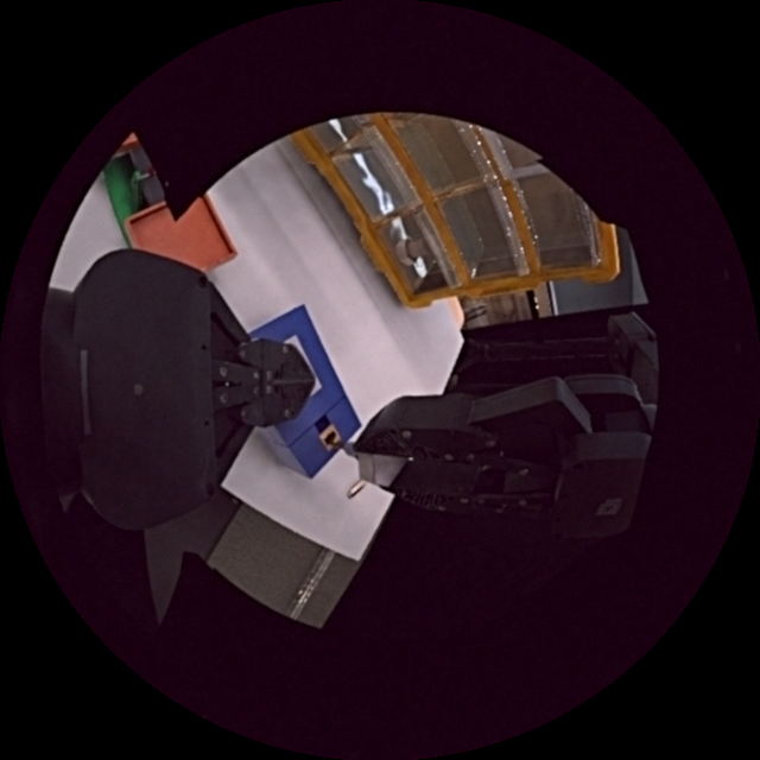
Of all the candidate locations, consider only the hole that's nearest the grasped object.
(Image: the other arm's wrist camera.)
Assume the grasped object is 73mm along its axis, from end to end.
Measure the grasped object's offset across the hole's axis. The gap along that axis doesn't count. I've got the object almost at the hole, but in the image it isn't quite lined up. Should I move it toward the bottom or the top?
top
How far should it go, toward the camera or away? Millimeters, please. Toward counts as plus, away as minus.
-2.4 mm
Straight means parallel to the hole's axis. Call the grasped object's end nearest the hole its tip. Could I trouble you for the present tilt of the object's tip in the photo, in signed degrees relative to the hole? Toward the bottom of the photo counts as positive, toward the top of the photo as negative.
-4°
